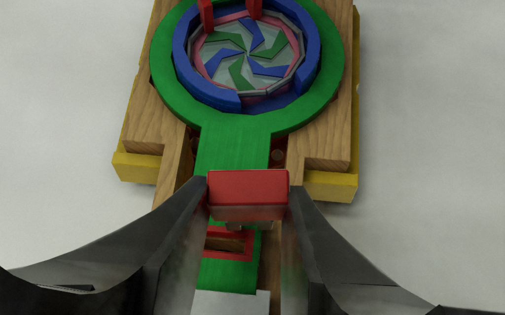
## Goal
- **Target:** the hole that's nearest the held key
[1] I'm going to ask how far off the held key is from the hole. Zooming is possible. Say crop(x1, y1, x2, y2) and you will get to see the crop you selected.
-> crop(160, 110, 350, 300)
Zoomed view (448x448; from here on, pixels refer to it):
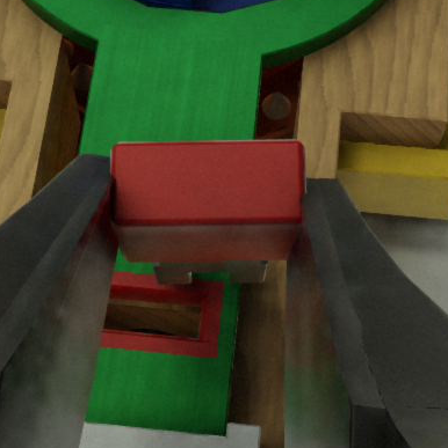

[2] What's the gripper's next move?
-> Swing the held key's upper end 9° to the far side, pivoting on its bottom. Roll it 7° clockwise, as seen from its upper end. Move the held key 10.5 mm left and 5.2 mm to the near side. Then guide it straight in.

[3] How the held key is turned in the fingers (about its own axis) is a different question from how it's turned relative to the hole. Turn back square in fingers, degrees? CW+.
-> +7°

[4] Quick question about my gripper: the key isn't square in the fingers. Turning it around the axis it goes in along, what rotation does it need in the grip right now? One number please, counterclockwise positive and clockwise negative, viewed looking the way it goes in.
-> -7°

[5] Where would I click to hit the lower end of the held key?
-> [210, 272]

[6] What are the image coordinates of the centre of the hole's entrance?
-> [143, 311]

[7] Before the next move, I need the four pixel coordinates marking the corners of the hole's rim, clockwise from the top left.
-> [89, 285], [204, 296], [199, 338], [82, 327]

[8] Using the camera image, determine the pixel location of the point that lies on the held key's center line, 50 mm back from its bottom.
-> [208, 185]

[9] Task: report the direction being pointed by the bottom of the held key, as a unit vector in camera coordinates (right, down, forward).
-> [0.00, 0.32, 0.95]

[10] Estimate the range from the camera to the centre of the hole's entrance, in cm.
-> 18.5 cm

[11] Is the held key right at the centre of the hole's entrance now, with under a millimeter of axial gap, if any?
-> yes

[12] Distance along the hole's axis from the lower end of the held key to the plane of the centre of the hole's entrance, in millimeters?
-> 0.6 mm

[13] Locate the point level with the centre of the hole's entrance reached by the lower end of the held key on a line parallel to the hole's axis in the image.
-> [210, 273]

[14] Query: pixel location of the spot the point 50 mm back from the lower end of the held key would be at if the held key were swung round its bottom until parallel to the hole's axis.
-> [210, 122]
